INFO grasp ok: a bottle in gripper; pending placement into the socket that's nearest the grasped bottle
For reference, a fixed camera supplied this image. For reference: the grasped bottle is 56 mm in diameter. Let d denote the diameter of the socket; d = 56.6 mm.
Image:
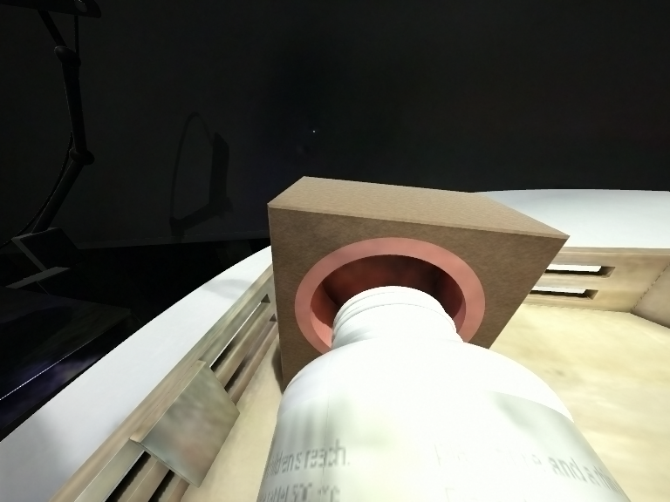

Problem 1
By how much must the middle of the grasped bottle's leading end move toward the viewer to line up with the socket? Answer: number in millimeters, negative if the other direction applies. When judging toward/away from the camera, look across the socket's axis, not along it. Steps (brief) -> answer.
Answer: Leading end at (388, 324), socket at (383, 319)
Gap along the axis ≈ 8.1 mm
Pushed straight in, it lands at (385, 306)
Its miss has a component of 12.6 px toward the viewer
Scale that way ≈ 1.97 px/mm
Offset = 12.6 / 1.97 = 6.4 mm
Answer: -6.4

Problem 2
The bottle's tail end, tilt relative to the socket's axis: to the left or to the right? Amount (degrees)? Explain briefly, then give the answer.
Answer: Leading end at (388, 324)
30 mm back along its center line: (409, 448)
If it were straight, that would be at (409, 444)
The difference has a component of 0.4 px to the right
At about 5.15 px/mm, that's 0.4 / 5.15 = 0.1 mm
Its tail end leans asin(0.1 / 30) = 0° that way
Answer: 0°

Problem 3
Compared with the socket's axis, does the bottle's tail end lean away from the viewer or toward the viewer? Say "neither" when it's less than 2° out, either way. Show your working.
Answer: If it were straight, the bottle would be seen about 49° from end-on
It's seen about 53° from end-on
Its tail end leans 53 - 49 = 4° away from the viewer, so its leading end points toward the viewer
Answer: Away
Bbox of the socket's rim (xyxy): [309, 255, 465, 364]
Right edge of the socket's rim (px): (465, 312)
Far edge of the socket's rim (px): (391, 364)
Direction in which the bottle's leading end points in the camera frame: [0.08, -0.54, 0.84]
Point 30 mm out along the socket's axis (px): (397, 413)
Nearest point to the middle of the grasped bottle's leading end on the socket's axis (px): (386, 337)
